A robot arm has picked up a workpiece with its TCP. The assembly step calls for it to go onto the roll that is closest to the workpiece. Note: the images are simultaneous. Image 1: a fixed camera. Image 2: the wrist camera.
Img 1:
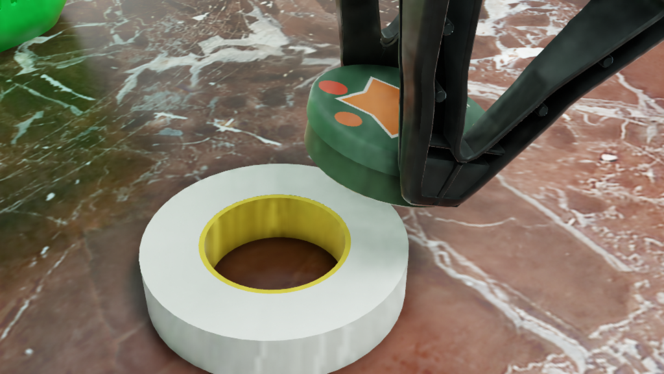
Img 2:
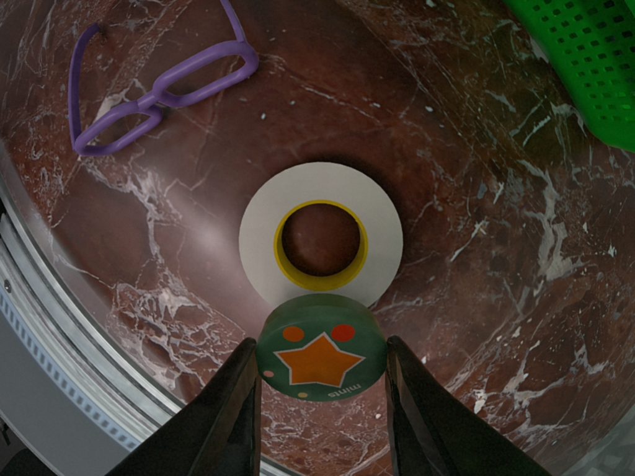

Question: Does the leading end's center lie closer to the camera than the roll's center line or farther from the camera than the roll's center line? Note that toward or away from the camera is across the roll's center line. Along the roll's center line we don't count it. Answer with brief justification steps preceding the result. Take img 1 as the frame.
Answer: Img 1: leading end at (390, 157), roll at (275, 240)
Img 2: leading end at (321, 338), roll at (320, 247)
Let g be the gap along the axis, d the offset away from img 1's camera, and s the offset to the right in img 1
s ≈ 30.2 mm
In img 1 it looks 20.0 mm out along the axis: 0.76 g + 0.65 d - 0.06 s = 20.0
In img 2 it looks 0.9 mm across the axis (right is positive): 0.98 d - 0.2 s = 0.9
Solving: g = 22.6 mm, d = 7.1 mm
So: Farther
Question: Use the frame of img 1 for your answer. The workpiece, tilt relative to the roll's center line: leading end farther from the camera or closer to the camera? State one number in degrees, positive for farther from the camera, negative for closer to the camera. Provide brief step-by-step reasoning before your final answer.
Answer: Leading end at (390, 157)
10 mm back along its center line: (400, 124)
If it were straight, that would be at (392, 124)
The difference has a component of 1.3 px farther from the camera
At about 2.13 px/mm, that's 1.3 / 2.13 = 0.6 mm
Its tail end leans asin(0.6 / 10) = 3° that way, so its leading end points closer to the camera
So: -3
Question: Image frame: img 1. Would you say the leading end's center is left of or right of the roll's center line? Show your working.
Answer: Leading end at (390, 157), roll at (275, 240)
Gap along the axis ≈ 22.8 mm
Pushed straight on, it lands at (385, 225)
Its miss has a component of 110.3 px right
Scale that way ≈ 3.66 px/mm
Offset = 110.3 / 3.66 = 30.1 mm
So: Right
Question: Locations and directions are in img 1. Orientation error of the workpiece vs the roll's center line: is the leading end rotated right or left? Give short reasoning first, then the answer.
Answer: Leading end at (390, 157)
10 mm back along its center line: (400, 124)
If it were straight, that would be at (392, 124)
The difference has a component of 8.1 px right
At about 3.96 px/mm, that's 8.1 / 3.96 = 2.0 mm
Its tail end leans asin(2.0 / 10) = 12° that way, so its leading end points left
So: Left
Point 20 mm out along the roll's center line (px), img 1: (272, 180)
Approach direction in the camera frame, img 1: [-0.01, 0.80, 0.60]
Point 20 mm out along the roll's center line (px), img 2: (320, 261)
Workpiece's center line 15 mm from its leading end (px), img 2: (321, 368)
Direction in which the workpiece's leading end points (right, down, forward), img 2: [0.00, -0.42, 0.91]
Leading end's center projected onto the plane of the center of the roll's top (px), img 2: (321, 312)
